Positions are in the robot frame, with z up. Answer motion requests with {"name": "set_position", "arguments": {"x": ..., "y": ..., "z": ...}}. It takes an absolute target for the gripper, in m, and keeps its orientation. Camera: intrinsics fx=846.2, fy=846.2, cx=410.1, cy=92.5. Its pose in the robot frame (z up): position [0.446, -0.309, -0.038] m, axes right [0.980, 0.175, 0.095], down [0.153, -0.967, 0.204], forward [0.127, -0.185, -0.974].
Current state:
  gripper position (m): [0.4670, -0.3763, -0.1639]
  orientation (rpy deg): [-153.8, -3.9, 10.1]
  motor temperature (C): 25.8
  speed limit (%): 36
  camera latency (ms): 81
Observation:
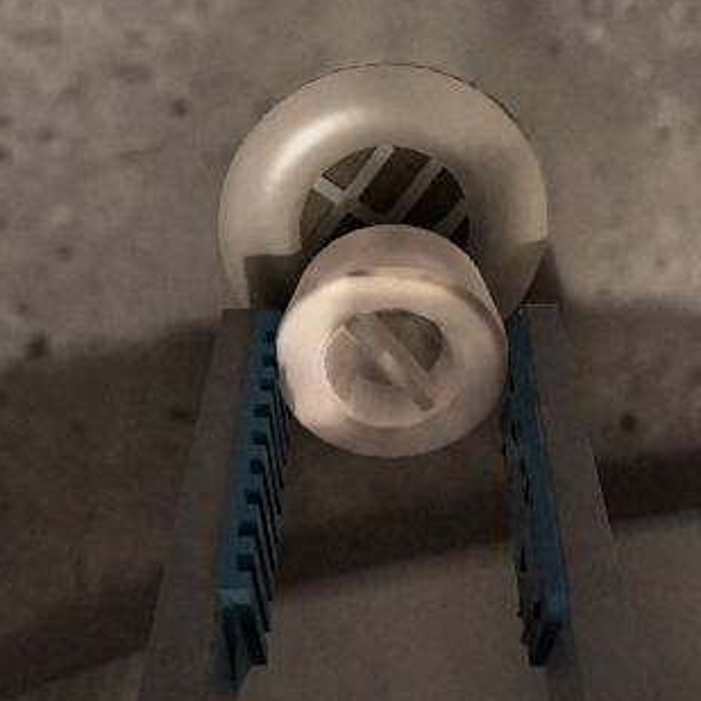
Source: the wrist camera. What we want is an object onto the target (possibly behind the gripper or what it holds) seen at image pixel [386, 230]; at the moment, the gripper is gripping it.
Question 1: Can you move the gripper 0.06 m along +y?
{"name": "set_position", "arguments": {"x": 0.4670, "y": -0.3163, "z": -0.1639}}
